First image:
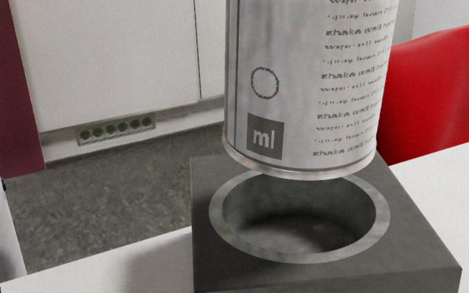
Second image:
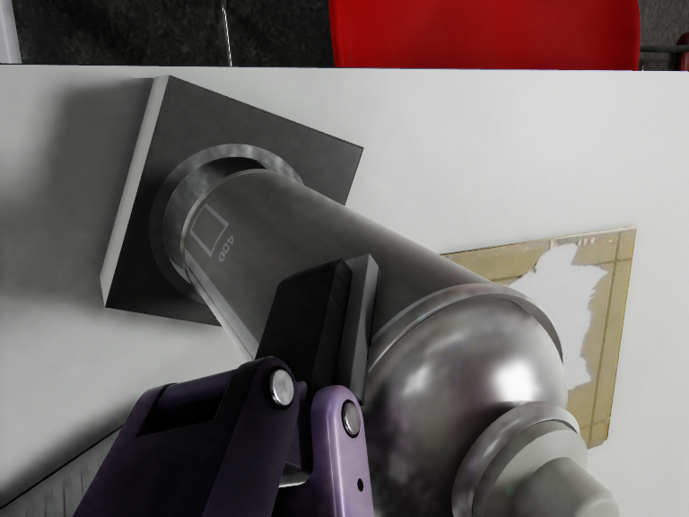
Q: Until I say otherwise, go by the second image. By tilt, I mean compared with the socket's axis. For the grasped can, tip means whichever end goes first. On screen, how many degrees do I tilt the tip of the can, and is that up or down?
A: 4°, down

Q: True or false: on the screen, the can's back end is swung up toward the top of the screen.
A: False

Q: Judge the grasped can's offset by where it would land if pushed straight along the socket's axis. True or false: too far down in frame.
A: False

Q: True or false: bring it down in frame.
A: True

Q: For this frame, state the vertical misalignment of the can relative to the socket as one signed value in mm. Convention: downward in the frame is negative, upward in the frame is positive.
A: +0.8 mm

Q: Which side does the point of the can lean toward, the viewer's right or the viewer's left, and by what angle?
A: The viewer's left, 2°
